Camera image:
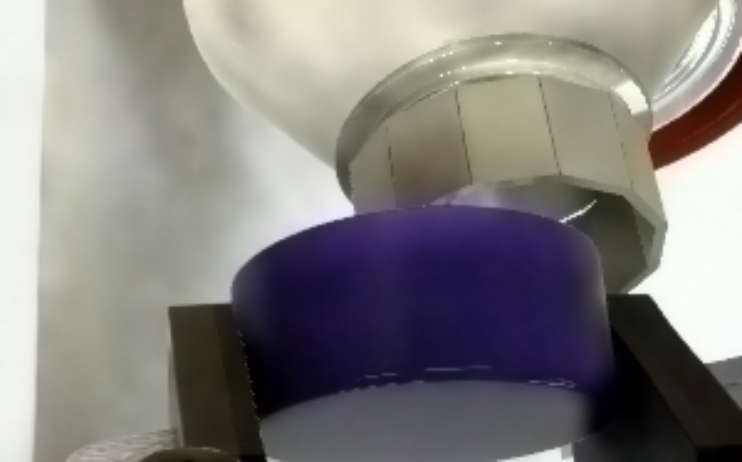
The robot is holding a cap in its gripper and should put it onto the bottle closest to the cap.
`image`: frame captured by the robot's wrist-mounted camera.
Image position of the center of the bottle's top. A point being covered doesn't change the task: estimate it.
(511, 264)
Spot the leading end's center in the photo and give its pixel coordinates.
(408, 275)
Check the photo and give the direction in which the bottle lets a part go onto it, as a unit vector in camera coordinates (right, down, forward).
[-0.02, -0.84, 0.55]
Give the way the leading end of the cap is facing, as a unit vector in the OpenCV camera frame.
[-0.03, -0.93, 0.36]
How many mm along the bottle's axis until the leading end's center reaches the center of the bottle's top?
7.7 mm
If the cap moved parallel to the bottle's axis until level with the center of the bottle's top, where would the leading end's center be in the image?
(400, 217)
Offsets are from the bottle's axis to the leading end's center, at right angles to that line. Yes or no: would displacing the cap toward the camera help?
No
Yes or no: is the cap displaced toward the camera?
Yes
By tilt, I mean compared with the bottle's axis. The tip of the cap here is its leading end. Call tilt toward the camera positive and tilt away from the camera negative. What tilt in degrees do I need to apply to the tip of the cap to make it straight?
-12°
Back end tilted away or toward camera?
away
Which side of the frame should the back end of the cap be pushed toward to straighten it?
Right
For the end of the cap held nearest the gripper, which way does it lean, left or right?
left
